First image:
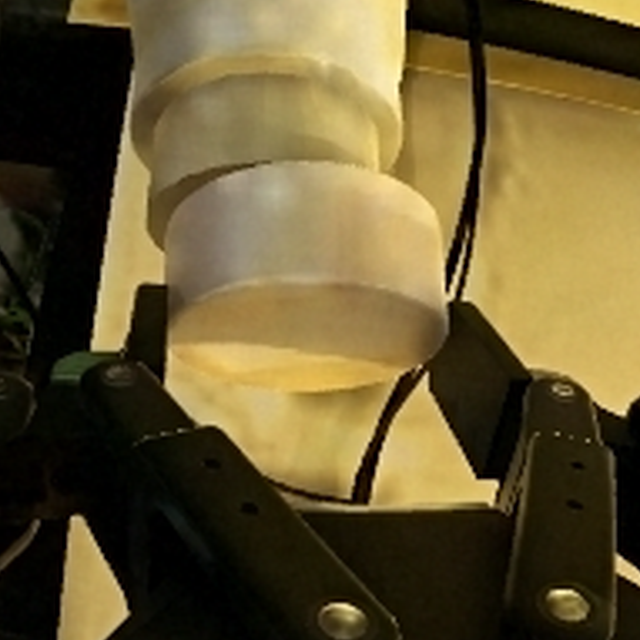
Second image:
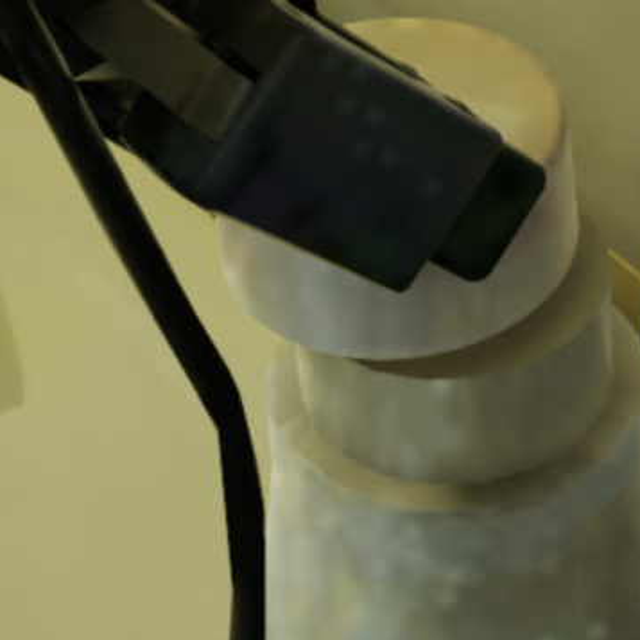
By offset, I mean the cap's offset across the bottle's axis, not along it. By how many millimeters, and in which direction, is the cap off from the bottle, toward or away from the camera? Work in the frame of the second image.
4 mm away from the camera
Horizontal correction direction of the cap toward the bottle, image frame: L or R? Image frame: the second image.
R
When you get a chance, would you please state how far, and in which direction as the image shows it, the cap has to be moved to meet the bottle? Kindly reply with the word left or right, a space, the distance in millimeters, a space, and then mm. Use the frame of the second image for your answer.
right 8 mm
